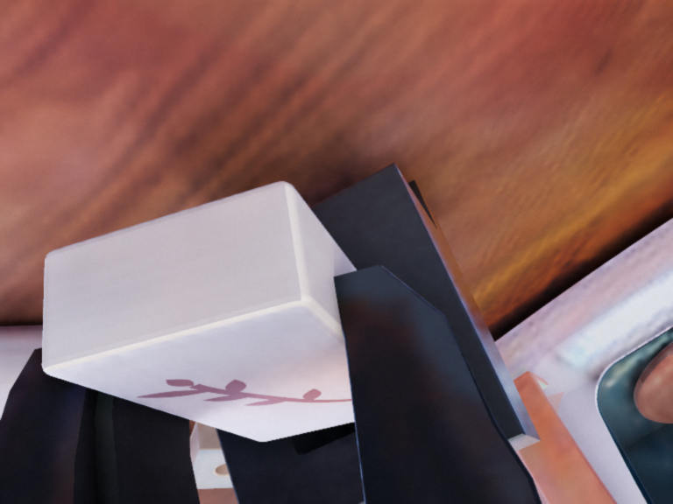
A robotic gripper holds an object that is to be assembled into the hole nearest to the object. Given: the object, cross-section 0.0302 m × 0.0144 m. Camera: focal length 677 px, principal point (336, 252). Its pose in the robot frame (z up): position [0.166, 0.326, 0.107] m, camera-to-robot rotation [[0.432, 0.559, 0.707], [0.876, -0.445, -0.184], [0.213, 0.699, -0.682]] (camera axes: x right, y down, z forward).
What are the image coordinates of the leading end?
(332, 387)

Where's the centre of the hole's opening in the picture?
(355, 383)

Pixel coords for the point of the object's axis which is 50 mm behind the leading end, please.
(206, 304)

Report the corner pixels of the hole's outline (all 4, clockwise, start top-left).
(271, 378), (413, 310), (448, 389), (298, 457)

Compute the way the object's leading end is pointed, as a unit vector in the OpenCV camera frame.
[0.29, 0.37, 0.88]

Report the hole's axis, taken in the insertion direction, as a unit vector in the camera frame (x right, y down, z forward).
[0.33, 0.27, 0.90]

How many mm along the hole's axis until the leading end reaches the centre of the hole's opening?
9.8 mm

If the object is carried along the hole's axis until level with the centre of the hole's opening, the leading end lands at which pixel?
(349, 391)

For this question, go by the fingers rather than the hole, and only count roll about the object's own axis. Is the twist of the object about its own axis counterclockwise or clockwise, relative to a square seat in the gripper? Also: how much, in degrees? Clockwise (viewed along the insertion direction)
0 degrees

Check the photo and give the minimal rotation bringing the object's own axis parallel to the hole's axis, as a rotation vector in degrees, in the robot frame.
[2, 4, 4]

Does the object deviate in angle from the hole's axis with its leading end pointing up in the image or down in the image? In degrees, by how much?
down, 6 degrees

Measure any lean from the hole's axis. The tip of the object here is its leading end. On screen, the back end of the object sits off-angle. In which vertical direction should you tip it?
Down

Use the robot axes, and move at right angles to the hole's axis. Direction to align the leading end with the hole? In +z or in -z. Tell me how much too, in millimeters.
-z, 0.8 mm

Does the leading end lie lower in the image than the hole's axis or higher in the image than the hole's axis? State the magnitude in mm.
lower, 1.8 mm

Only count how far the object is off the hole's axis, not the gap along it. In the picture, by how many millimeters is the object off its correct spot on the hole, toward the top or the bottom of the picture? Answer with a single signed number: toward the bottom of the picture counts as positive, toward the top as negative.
+1.8 mm

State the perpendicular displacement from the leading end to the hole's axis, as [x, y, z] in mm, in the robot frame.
[-0.3, 1.8, -0.8]

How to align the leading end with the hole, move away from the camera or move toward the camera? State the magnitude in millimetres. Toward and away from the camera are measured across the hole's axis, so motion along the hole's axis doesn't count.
toward, 0.9 mm

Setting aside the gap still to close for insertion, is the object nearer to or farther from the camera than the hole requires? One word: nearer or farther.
farther

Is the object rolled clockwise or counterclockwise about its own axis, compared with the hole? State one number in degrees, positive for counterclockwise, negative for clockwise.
-11
